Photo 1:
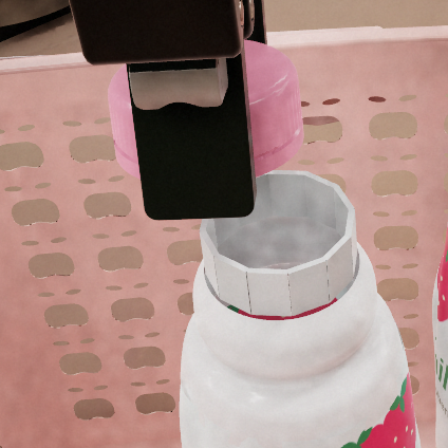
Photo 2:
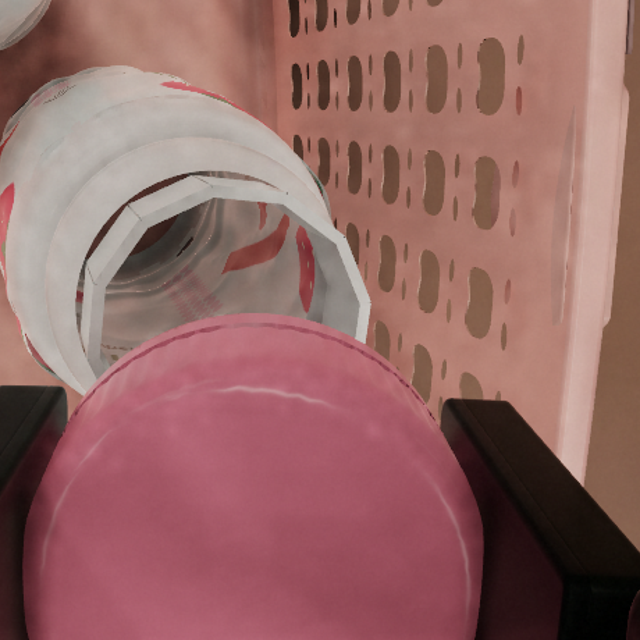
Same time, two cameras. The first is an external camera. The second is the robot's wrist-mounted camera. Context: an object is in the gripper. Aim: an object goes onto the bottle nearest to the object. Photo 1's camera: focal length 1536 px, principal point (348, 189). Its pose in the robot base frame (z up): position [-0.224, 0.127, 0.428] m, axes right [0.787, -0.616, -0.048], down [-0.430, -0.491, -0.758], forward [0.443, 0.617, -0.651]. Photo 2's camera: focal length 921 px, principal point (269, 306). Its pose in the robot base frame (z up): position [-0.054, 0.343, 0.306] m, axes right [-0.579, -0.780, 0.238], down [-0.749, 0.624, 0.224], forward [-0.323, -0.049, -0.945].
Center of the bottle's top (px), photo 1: (277, 219)
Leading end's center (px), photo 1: (210, 142)
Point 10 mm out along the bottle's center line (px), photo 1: (273, 184)
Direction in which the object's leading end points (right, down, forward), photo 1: [0.06, 0.87, 0.48]
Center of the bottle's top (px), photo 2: (234, 331)
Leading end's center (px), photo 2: (252, 508)
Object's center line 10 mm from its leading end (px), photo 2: (254, 559)
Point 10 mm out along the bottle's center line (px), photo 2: (253, 354)
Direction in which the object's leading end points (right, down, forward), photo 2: [-0.04, -0.24, 0.97]
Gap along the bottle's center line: 20.7 mm
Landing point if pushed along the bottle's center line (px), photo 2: (214, 434)
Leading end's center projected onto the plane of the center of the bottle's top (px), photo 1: (219, 214)

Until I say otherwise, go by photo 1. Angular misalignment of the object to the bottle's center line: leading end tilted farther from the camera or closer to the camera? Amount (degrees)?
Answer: 12° closer

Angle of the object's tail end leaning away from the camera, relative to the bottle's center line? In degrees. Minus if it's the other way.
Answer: 12

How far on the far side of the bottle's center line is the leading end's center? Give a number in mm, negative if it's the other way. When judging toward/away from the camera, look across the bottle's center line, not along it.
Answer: 3.9

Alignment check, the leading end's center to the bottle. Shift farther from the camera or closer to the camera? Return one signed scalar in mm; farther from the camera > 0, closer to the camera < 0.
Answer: -3.9
